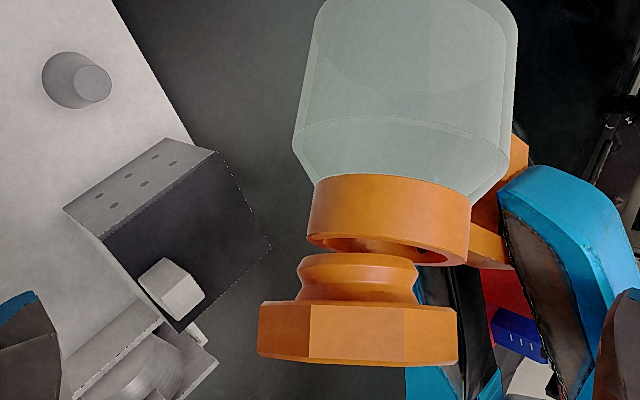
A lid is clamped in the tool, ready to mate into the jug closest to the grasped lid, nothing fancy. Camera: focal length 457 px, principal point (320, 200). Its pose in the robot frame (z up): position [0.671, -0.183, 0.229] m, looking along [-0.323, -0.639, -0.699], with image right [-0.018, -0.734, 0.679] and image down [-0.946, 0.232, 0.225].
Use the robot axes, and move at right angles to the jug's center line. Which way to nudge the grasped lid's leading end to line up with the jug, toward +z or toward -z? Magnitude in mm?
4 mm +z
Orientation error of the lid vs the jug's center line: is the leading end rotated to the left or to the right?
left
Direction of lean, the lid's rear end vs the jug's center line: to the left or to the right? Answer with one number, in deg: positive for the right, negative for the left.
+7
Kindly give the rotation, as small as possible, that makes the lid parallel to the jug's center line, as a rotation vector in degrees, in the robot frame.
[-4, -5, -3]
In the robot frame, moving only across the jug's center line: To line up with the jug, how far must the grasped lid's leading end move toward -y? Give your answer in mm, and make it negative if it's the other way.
+4
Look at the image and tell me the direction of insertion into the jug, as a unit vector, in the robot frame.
[0.83, -0.49, -0.27]
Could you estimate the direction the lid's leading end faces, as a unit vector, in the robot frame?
[0.82, -0.42, -0.38]
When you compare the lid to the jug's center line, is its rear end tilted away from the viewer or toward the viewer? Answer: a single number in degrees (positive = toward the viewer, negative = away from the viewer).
+1
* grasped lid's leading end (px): (356, 261)
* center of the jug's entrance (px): (383, 251)
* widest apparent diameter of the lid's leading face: 116 px
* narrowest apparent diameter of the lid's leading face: 16 px
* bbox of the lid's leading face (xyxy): [299, 252, 415, 268]
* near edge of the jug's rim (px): (387, 241)
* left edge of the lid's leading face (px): (300, 260)
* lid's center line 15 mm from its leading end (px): (356, 323)
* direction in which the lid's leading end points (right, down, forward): [0.04, -0.96, 0.27]
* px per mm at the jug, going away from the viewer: 0.6
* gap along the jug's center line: 4 mm
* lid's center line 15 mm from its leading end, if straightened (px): (348, 322)
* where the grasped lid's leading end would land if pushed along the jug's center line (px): (359, 247)
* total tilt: 7°
